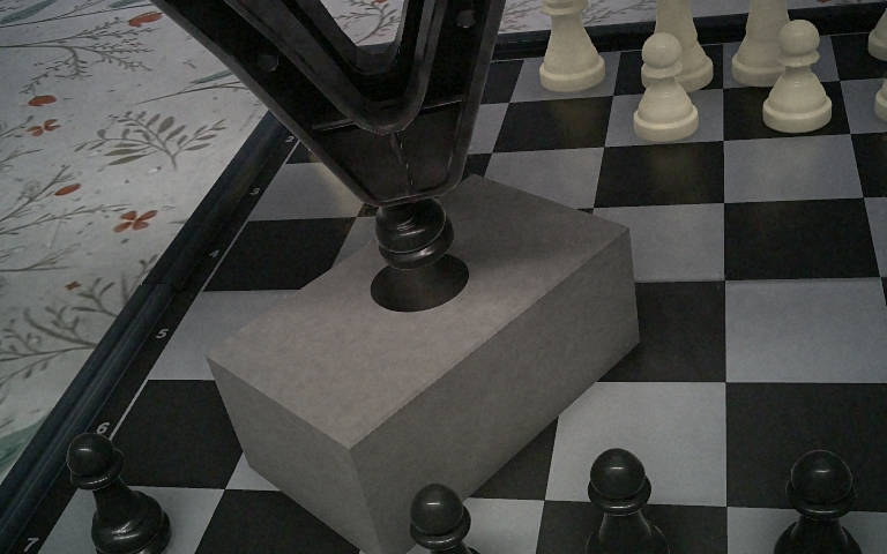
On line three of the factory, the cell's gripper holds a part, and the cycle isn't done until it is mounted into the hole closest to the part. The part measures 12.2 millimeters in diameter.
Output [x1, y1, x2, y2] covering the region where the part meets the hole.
[320, 160, 540, 380]
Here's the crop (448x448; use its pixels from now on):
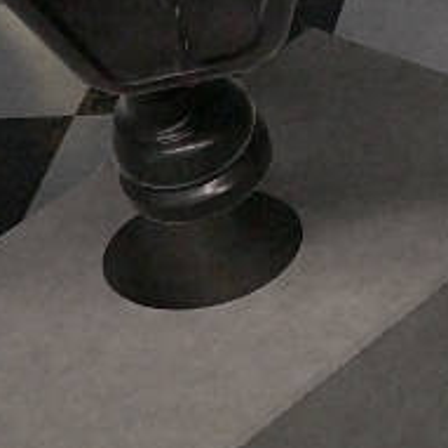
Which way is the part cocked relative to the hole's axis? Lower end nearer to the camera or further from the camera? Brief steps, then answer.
Lower end at (200, 171)
10 mm back along its center line: (158, 74)
If it were straight, that would be at (176, 62)
The difference has a component of 5.6 px nearer to the camera
At about 6.6 px/mm, that's 5.6 / 6.6 = 0.8 mm
Its tail end leans asin(0.8 / 10) = 5° that way, so its lower end points further from the camera
=> Further
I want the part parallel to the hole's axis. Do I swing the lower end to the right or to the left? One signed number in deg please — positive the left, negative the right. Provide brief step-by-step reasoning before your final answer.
Lower end at (200, 171)
10 mm back along its center line: (158, 74)
If it were straight, that would be at (176, 62)
The difference has a component of 19.5 px to the left
At about 13.24 px/mm, that's 19.5 / 13.24 = 1.5 mm
Its tail end leans asin(1.5 / 10) = 9° that way, so its lower end points to the right
=> +9
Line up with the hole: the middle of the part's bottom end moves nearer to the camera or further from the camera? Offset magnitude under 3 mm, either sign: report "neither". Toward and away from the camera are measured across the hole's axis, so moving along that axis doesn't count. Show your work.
Lower end at (200, 171), hole at (202, 246)
Gap along the axis ≈ 7.7 mm
Pushed straight in, it lands at (219, 251)
Its miss has a component of 8.5 px nearer to the camera
Scale that way ≈ 7.07 px/mm
Offset = 8.5 / 7.07 = 1.2 mm
=> neither
